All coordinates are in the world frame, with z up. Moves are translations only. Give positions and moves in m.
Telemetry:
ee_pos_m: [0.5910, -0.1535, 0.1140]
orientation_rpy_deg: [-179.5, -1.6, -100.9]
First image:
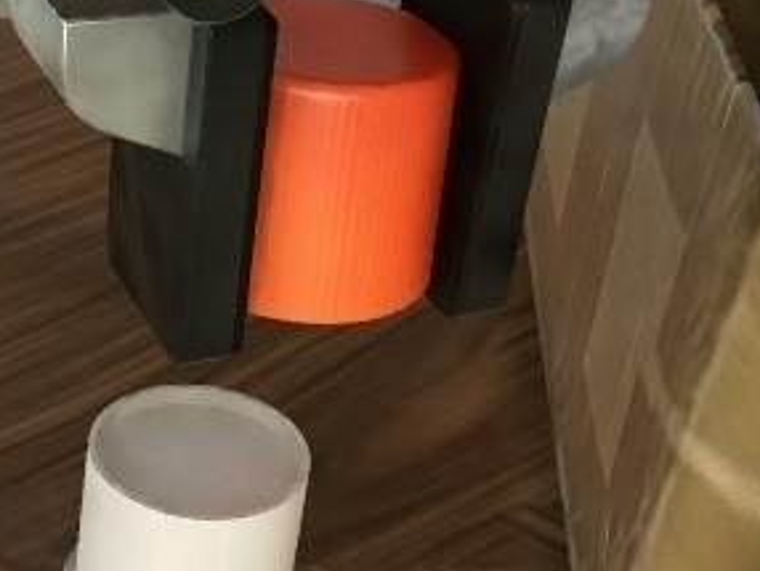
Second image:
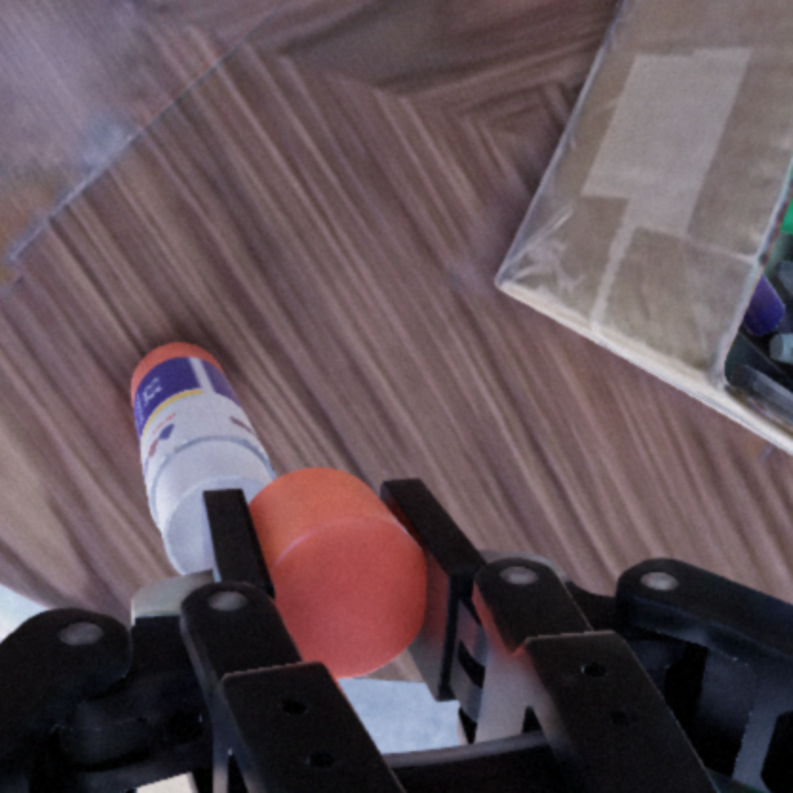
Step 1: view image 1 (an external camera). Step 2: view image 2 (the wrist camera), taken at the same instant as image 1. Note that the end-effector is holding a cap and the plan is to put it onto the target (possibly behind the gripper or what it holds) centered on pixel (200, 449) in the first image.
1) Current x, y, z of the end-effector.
[0.5910, -0.1535, 0.1140]
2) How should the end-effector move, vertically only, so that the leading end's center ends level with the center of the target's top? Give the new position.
[0.5910, -0.1535, 0.0955]
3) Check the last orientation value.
[-179.5, -1.6, -100.9]
